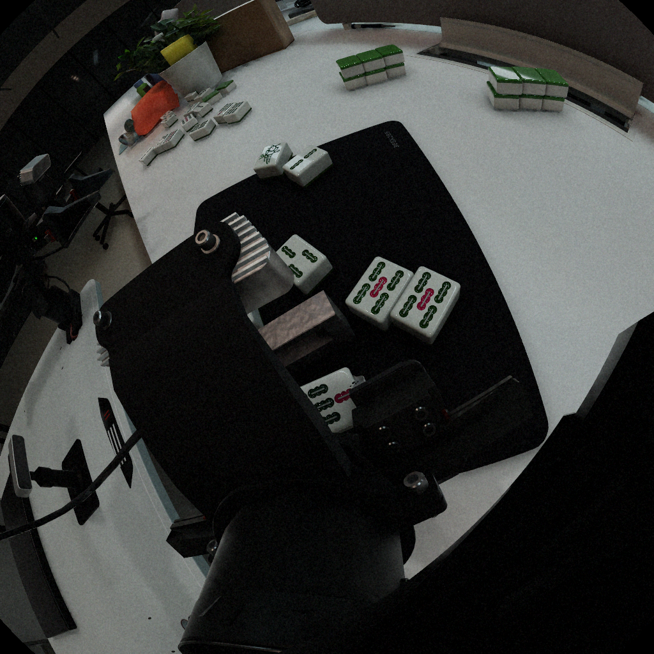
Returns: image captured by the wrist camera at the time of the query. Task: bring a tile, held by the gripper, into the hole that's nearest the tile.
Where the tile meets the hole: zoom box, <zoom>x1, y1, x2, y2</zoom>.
<zoom>220, 290, 380, 450</zoom>
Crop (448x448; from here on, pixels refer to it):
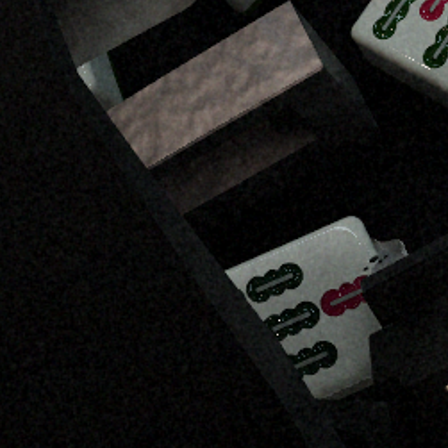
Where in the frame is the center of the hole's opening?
[226, 167]
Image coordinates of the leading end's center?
[269, 264]
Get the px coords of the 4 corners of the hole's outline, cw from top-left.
[125, 200], [289, 105], [323, 135], [172, 220]
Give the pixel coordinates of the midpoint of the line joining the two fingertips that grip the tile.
[302, 317]
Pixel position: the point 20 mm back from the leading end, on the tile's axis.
[304, 345]
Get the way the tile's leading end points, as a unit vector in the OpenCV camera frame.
[-0.38, -0.81, 0.44]
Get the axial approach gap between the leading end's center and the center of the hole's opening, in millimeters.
28.5
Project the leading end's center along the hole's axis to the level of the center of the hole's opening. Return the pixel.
[224, 157]
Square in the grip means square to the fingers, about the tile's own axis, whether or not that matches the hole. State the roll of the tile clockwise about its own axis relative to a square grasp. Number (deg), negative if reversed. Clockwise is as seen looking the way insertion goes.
12.5
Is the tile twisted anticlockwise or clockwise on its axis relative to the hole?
clockwise
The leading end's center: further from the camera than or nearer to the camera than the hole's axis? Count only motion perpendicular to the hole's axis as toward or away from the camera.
nearer
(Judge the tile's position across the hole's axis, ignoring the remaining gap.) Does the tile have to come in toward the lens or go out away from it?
out
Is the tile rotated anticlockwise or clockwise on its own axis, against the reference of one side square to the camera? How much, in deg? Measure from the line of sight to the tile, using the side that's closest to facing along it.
3.5 degrees anticlockwise
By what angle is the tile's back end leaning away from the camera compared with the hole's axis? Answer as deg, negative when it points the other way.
1.0
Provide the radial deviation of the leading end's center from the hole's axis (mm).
5.5
